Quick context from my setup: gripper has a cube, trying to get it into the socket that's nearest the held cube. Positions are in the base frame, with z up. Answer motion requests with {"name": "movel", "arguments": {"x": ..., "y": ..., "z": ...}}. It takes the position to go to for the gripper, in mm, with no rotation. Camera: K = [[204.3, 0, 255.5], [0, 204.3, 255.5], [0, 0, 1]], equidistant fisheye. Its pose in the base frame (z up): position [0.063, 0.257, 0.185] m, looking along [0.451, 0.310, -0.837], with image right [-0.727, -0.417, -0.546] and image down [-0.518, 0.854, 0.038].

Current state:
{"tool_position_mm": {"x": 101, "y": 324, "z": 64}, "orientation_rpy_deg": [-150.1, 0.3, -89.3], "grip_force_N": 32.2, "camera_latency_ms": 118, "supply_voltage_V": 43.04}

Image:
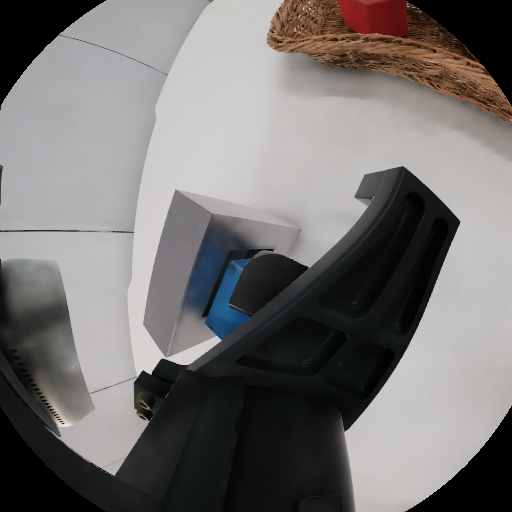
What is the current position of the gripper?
{"x": 101, "y": 324, "z": 64}
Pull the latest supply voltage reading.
43.04 V
